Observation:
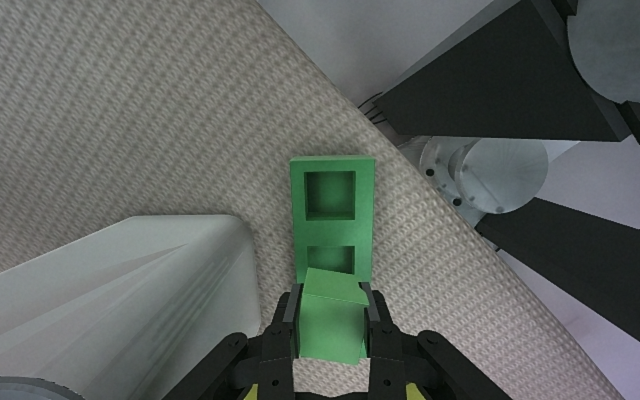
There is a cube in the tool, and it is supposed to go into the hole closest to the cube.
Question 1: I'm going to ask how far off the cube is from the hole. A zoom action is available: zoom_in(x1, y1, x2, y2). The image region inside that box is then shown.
zoom_in(260, 220, 410, 370)
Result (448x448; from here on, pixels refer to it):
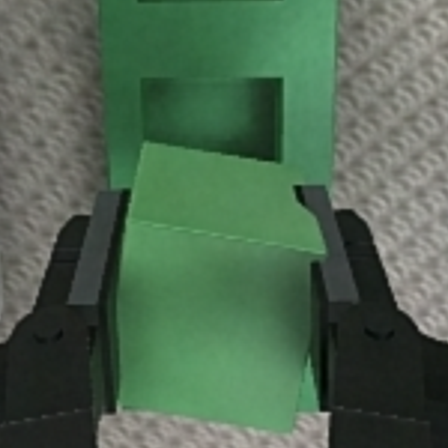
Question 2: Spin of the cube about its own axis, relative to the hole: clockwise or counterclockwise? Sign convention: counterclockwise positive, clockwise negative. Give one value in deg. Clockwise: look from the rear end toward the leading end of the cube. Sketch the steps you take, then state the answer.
Across its leading end, its midline runs from (132, 214) to (289, 241)
Matched to the hole, that would run from (131, 227) to (290, 227)
So it's rolled about 10° clockwise
=> -10
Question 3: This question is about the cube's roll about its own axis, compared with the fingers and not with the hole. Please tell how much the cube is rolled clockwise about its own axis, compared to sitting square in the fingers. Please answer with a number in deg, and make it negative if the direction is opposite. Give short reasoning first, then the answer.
Across its leading end, its midline runs from (132, 214) to (289, 241)
Square in the fingers, that would run from (131, 229) to (290, 226)
So it's rolled about 11° clockwise
=> +11
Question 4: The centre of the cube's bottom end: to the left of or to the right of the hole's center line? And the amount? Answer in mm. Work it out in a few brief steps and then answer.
Leading end at (210, 227), hole at (212, 141)
Gap along the axis ≈ 34.0 mm
Pushed straight in, it lands at (209, 148)
Its miss has a component of 2.9 px left
Scale that way ≈ 3.7 px/mm
Offset = 2.9 / 3.7 = 0.8 mm
=> 0.8 mm left
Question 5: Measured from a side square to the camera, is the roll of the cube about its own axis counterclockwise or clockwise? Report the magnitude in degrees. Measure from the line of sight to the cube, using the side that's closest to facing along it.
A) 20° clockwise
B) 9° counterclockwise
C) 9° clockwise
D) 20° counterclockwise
C
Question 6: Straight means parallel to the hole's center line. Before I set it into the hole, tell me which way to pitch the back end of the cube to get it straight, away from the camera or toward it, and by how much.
Away from the camera by 8°
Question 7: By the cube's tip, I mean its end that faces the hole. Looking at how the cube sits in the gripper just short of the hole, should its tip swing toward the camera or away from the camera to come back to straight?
Its tip should swing 8° toward the camera.
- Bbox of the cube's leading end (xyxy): [120, 139, 303, 313]
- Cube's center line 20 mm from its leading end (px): (210, 278)
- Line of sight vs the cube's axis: 28°
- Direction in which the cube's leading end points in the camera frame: [0.04, -0.12, 0.99]
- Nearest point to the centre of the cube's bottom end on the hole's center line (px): (213, 219)
